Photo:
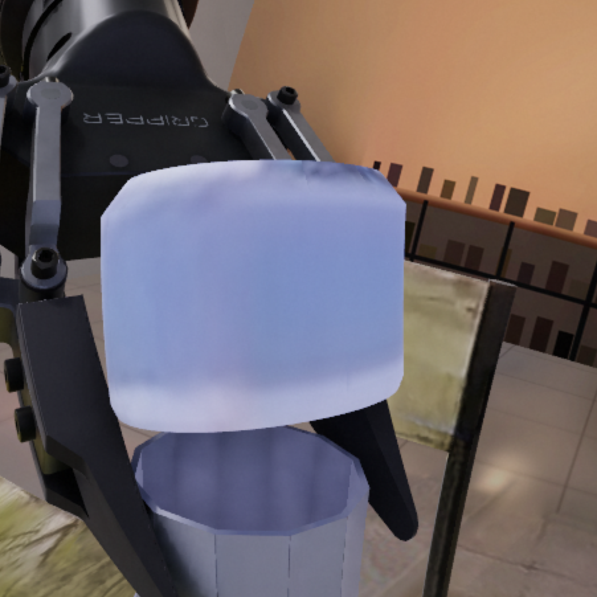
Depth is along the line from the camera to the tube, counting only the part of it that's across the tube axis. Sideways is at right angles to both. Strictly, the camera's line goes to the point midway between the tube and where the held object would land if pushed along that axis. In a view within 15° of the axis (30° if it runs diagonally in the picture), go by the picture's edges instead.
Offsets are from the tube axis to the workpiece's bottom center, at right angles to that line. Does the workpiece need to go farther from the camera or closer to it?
Farther from the camera, by 2.2 mm.
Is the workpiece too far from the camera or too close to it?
Too close to the camera, by 2.2 mm.
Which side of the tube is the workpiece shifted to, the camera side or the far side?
The camera side, 2.2 mm.
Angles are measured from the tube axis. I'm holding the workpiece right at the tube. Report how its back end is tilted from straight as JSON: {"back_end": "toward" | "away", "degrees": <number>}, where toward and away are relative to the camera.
{"back_end": "away", "degrees": 8.9}
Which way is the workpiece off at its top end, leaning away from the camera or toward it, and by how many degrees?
Away from the camera, 8.9°
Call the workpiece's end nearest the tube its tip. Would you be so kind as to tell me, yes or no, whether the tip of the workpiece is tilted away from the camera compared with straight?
No
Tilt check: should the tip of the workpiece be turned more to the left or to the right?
left
